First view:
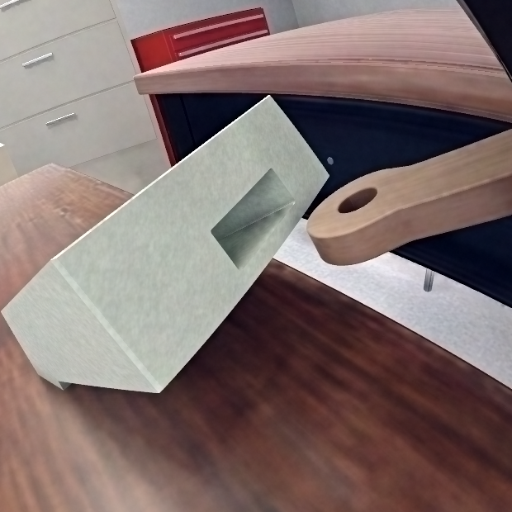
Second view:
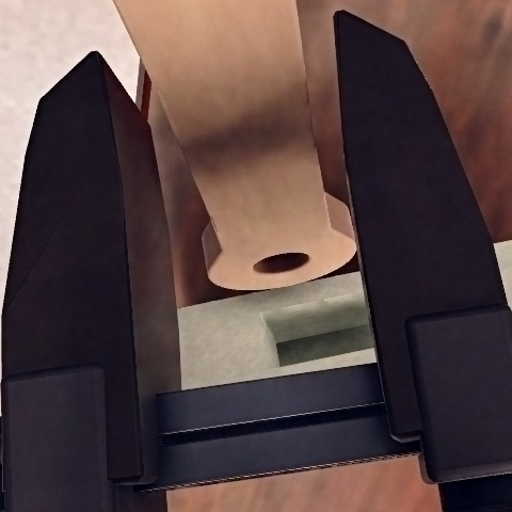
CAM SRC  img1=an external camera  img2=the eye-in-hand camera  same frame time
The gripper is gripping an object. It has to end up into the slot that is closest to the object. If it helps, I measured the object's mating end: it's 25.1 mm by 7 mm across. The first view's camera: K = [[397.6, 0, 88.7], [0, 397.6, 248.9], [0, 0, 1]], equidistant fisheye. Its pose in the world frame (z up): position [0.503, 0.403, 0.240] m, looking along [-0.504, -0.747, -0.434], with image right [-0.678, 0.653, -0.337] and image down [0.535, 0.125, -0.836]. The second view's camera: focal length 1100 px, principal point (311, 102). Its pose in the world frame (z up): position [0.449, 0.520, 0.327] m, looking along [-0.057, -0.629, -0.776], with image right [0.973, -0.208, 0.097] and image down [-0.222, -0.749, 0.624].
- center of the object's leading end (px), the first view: (316, 228)
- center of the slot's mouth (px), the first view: (258, 214)
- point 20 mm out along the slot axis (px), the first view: (328, 177)
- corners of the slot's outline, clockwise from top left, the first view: (271, 167), (295, 201), (240, 272), (209, 231)
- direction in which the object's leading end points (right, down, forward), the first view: [-0.40, 0.18, 0.90]
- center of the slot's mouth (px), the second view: (340, 324)
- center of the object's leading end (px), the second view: (286, 267)
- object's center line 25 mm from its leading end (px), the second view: (271, 217)
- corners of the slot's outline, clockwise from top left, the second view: (258, 312), (412, 281), (424, 337), (268, 369)
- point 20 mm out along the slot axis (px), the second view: (337, 305)
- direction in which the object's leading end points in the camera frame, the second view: [0.07, 0.45, 0.89]
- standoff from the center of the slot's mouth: 6 mm
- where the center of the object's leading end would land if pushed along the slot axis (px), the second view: (288, 273)
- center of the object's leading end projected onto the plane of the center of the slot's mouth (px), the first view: (299, 235)
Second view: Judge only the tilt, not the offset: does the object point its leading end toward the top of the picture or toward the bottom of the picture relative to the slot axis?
down
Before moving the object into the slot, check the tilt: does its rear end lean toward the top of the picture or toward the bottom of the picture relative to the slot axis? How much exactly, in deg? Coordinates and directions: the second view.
up, 6°
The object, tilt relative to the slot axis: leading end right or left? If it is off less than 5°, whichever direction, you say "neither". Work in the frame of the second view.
neither
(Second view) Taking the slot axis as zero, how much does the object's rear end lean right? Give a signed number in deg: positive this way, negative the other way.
-1
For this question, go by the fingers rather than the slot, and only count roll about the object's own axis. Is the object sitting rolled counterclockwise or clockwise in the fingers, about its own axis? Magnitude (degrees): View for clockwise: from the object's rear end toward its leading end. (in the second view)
counterclockwise, 4°
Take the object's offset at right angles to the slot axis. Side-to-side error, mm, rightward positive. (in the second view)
-9 mm
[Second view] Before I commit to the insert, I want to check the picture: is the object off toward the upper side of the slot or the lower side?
It's off toward the upper side in the picture.
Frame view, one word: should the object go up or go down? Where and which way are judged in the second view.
down
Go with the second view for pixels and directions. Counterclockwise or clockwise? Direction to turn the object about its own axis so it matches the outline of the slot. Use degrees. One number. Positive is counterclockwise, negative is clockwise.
0
